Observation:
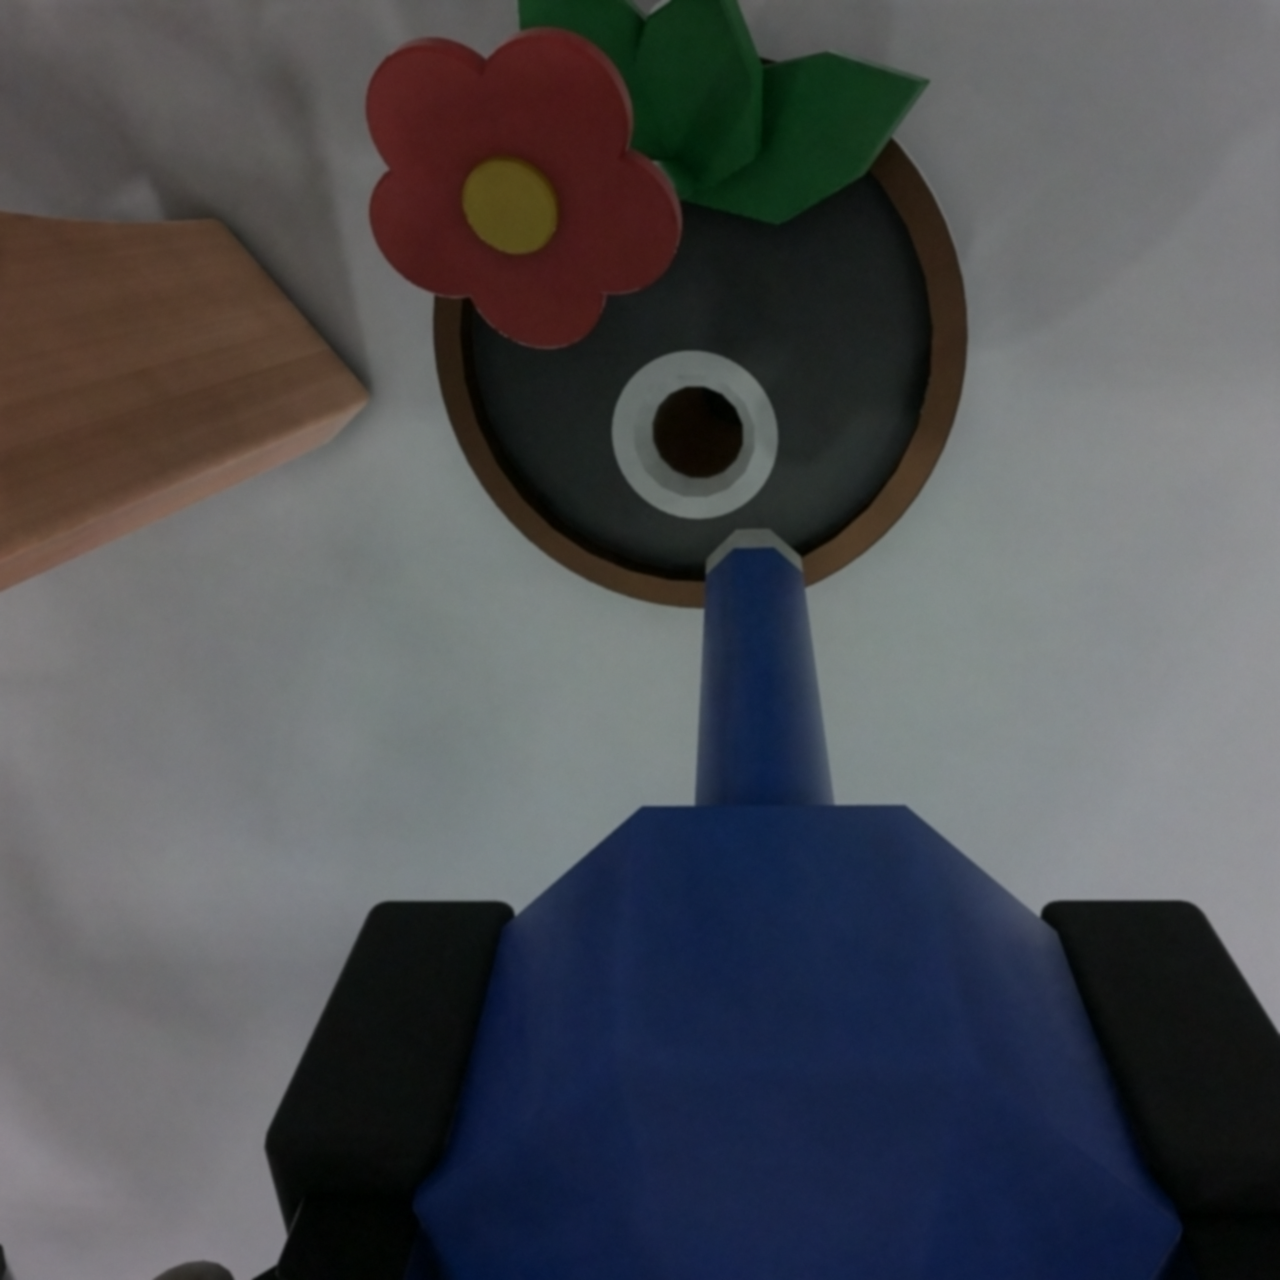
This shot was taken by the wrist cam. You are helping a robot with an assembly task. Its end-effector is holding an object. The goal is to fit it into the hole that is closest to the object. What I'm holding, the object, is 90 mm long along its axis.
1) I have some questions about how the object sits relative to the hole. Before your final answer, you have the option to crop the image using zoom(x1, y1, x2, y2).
zoom(490, 300, 1030, 840)
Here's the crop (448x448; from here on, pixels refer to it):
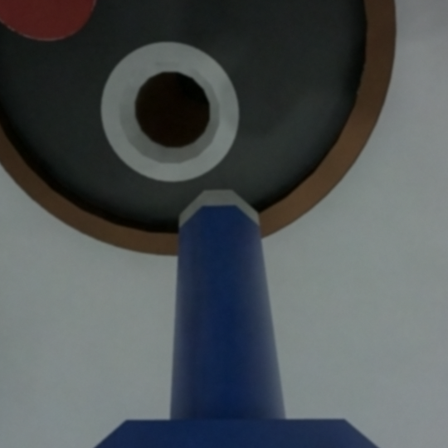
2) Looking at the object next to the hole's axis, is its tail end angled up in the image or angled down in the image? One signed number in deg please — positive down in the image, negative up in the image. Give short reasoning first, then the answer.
Leading end at (218, 219)
30 mm back along its center line: (223, 336)
If it were straight, that would be at (171, 313)
The difference has a component of 20.3 px down in the image
At about 8.67 px/mm, that's 20.3 / 8.67 = 2.3 mm
Its tail end leans asin(2.3 / 30) = 4° that way, so its leading end points up in the image
=> 4
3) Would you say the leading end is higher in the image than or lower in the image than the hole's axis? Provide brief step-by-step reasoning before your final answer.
Leading end at (218, 219), hole at (168, 113)
Gap along the axis ≈ 25.3 mm
Pushed straight in, it lands at (244, 167)
Its miss has a component of 48.5 px down in the image
Scale that way ≈ 6.24 px/mm
Offset = 48.5 / 6.24 = 7.8 mm
=> lower
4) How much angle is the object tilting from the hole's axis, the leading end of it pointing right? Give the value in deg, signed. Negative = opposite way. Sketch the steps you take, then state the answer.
Leading end at (218, 219)
30 mm back along its center line: (223, 336)
If it were straight, that would be at (171, 313)
The difference has a component of 51.5 px right
At about 9.57 px/mm, that's 51.5 / 9.57 = 5.4 mm
Its tail end leans asin(5.4 / 30) = 10° that way, so its leading end points left
=> -10
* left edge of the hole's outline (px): (122, 111)
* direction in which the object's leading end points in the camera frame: [0.07, -0.47, 0.88]
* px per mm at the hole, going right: 6.3
